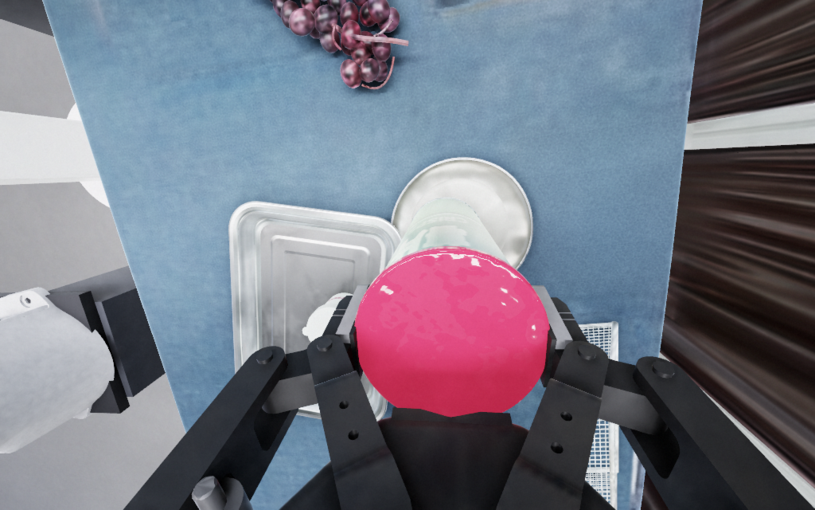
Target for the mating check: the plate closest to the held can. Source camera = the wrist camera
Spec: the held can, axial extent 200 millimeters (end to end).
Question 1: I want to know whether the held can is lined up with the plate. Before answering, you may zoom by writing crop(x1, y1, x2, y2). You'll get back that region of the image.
crop(310, 90, 620, 400)
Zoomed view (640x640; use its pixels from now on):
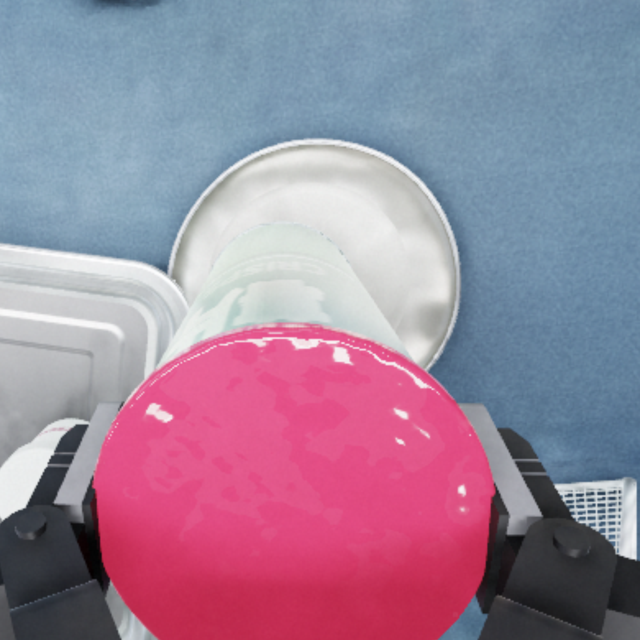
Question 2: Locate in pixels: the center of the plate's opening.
(311, 291)
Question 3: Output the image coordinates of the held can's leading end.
(280, 296)
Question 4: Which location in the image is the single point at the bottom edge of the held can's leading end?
(278, 367)
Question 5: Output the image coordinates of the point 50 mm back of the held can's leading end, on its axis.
(281, 322)
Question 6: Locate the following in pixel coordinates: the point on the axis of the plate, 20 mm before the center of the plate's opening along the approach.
(313, 300)
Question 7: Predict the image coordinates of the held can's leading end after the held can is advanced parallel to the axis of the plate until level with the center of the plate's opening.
(280, 292)
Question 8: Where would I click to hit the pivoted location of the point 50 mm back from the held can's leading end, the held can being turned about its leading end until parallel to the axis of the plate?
(280, 322)
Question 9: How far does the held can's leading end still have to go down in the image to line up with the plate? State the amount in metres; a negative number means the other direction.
-0.0007
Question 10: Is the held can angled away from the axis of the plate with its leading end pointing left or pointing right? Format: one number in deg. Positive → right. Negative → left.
0
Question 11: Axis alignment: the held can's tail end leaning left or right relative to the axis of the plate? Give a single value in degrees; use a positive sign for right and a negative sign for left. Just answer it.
0
